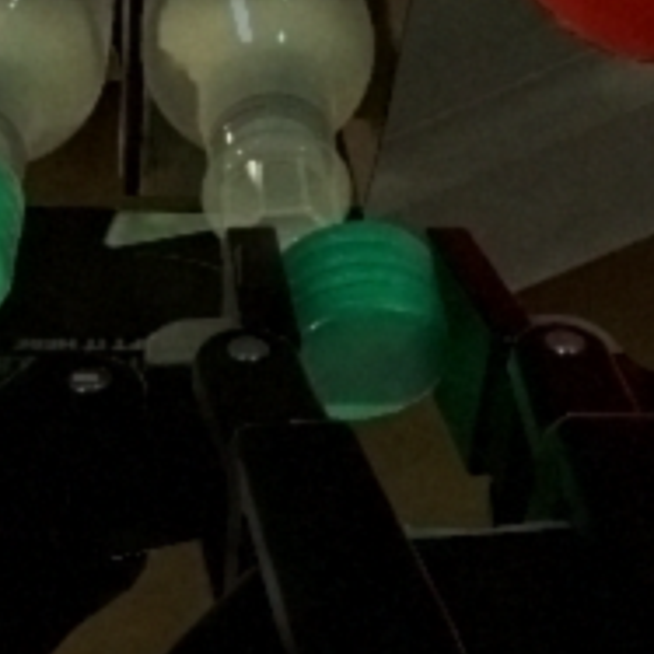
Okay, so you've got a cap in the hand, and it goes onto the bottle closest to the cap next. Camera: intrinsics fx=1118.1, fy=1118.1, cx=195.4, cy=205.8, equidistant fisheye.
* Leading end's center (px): x=350, y=279
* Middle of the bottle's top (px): x=284, y=256
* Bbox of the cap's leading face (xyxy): [265, 217, 434, 335]
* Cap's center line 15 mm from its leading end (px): x=362, y=355
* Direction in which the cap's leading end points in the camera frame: [-0.02, -0.67, 0.74]
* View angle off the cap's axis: 46.7°
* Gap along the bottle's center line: 8.5 mm
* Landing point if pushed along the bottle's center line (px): x=343, y=244
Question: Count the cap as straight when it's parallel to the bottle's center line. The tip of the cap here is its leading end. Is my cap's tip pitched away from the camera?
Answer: No.
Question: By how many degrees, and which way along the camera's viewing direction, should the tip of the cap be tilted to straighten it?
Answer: 6.0° away from the camera
